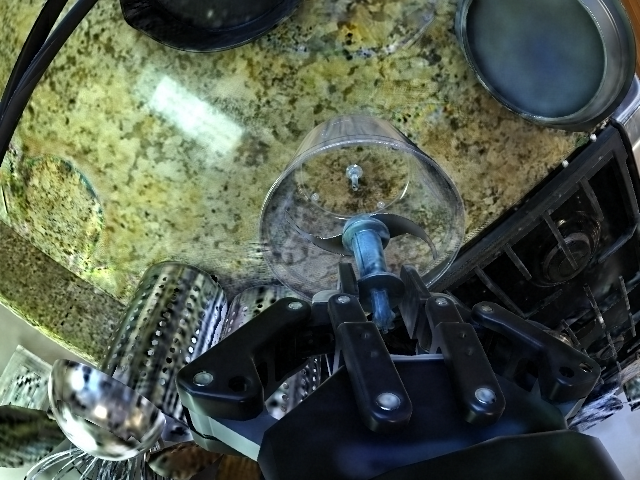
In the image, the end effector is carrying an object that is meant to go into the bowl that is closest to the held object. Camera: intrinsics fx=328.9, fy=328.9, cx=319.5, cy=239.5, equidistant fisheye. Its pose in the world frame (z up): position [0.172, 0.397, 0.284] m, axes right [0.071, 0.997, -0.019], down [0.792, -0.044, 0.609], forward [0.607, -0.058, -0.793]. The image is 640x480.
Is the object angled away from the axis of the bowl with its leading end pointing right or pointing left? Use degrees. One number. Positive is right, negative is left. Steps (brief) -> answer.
Leading end at x=364, y=230
50 mm back along its center line: x=373, y=287
If it were straight, that would be at x=372, y=288
The difference has a component of 1.1 px right
At about 1.98 px/mm, that's 1.1 / 1.98 = 0.6 mm
Its tail end leans asin(0.6 / 50) = 1° that way, so its leading end points left
So: -1
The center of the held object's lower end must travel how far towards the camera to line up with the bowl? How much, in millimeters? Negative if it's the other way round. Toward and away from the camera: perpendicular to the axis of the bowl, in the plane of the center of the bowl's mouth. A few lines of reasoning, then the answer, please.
Leading end at x=364, y=230, bowl at x=363, y=240
Gap along the axis ≈ 2.2 mm
Pushed straight in, it lands at x=364, y=228
Its miss has a component of 11.9 px closer to the camera
Scale that way ≈ 1.26 px/mm
Offset = 11.9 / 1.26 = 9.4 mm
So: -9.4
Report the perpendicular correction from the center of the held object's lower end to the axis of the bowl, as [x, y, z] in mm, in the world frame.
[9.6, -0.3, 0.0]
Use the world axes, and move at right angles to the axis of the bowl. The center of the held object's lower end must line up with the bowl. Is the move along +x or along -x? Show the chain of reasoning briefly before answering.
Move right ≈ -1.5 mm, along [-0.13, 0.99, 0.00]
Move farther from the camera ≈ 9.5 mm, along [0.99, 0.13, 0.00]
x: -1.5 × -0.13 + 9.5 × 0.99 = 9.6 mm
So: +x
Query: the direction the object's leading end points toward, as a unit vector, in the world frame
[0.01, -0.01, -1.00]
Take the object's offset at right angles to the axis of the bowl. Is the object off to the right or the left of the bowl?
It's off to the right.
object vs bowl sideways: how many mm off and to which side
1.5 mm, right
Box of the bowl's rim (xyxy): [262, 143, 460, 306]
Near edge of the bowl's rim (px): x=348, y=145
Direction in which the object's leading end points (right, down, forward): [0.01, -0.60, 0.80]
